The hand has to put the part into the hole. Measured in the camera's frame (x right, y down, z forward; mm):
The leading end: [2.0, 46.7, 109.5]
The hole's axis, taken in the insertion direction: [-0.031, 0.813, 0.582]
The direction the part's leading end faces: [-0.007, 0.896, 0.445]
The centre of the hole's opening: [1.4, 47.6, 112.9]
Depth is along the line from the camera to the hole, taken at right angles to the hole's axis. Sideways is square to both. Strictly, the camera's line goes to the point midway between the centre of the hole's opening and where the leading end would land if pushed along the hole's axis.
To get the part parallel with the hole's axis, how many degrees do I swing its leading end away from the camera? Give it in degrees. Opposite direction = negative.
+9

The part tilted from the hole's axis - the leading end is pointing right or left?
right

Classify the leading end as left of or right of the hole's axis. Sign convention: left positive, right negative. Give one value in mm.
-0.6

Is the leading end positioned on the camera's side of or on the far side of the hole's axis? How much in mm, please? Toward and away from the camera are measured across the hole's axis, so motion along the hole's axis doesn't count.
camera's side, 2.1 mm
